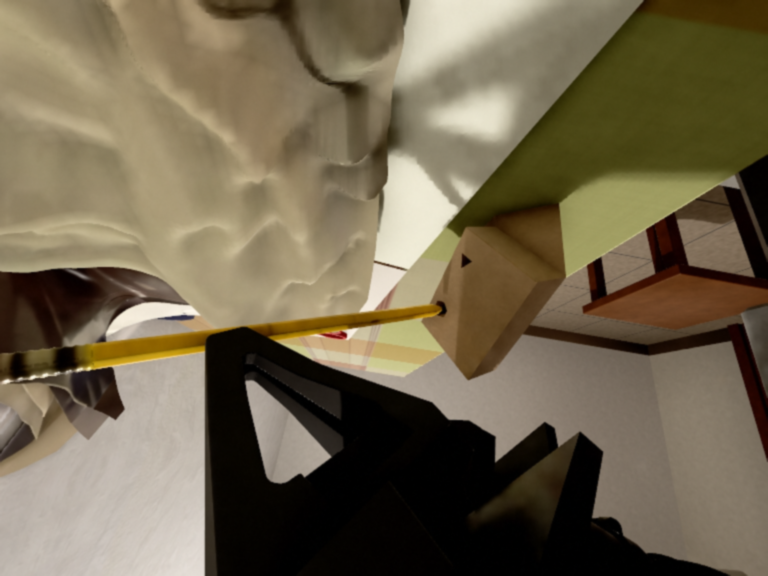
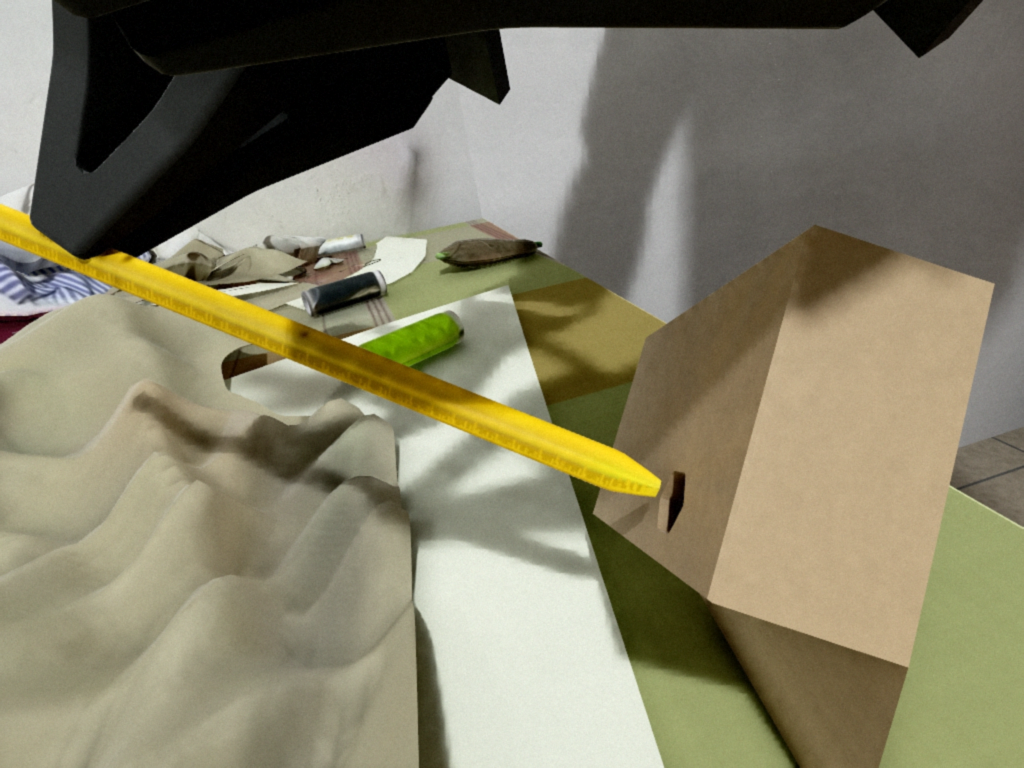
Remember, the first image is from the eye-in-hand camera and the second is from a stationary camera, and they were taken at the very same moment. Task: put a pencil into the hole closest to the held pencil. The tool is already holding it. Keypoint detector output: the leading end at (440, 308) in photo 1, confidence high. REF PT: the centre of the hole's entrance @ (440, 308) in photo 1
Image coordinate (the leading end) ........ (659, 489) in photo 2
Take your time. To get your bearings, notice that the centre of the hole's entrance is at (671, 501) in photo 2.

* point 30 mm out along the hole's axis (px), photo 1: (403, 315)
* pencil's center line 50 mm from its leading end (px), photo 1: (380, 317)
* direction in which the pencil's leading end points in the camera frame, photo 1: [0.76, -0.04, 0.65]
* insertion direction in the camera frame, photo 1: [0.84, -0.10, 0.53]
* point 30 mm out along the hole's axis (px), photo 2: (500, 445)
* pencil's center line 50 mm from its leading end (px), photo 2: (398, 383)
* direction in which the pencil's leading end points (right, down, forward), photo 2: [0.92, 0.36, -0.14]
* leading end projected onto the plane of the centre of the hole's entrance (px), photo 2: (670, 492)
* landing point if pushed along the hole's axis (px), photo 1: (442, 308)
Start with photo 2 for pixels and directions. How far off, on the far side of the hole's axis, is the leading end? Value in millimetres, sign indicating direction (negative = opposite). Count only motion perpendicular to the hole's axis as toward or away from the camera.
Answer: 1.5
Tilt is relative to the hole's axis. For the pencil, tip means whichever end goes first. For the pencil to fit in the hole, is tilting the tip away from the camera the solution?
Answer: Yes
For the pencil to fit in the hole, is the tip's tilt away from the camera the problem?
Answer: No
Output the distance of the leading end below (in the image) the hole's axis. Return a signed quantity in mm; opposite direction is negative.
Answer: -1.3
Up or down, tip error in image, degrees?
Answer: Down 4°
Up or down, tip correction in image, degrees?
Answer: Up 4°
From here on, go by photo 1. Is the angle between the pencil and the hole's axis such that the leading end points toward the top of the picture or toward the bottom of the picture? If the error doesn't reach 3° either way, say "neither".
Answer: neither
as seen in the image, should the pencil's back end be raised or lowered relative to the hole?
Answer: it should be lowered.
